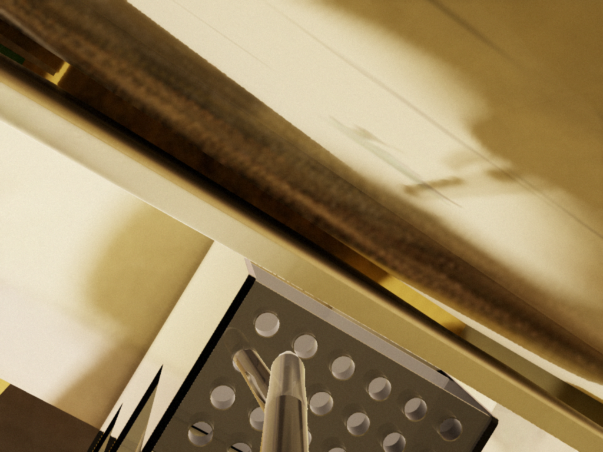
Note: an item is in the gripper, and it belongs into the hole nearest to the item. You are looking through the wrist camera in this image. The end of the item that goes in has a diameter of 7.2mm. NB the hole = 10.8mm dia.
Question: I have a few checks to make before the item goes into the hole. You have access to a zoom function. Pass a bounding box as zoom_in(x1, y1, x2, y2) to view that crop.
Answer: zoom_in(200, 260, 350, 410)
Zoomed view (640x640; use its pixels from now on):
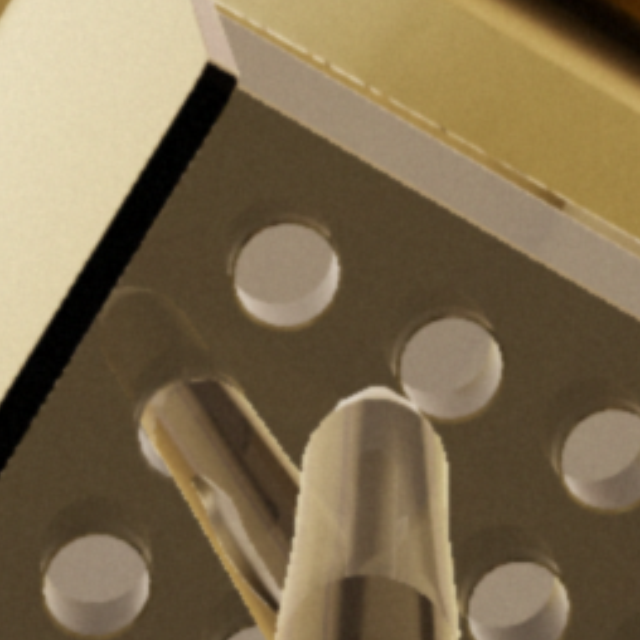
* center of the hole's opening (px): (286, 275)
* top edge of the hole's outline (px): (286, 223)
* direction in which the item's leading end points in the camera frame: [-0.01, -0.07, 1.00]
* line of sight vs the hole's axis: 15°
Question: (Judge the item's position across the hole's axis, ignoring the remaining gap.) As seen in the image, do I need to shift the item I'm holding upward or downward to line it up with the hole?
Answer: downward
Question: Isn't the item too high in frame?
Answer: Yes
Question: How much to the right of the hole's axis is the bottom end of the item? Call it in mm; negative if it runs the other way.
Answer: +0.6
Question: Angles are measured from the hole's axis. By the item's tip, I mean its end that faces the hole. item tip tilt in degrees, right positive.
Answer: 8
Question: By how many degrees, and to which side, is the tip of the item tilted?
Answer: 8° to the right
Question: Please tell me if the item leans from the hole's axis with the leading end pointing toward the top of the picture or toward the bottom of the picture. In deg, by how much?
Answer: 1° down
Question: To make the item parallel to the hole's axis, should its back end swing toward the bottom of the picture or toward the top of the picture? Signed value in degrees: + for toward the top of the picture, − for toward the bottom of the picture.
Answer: -1
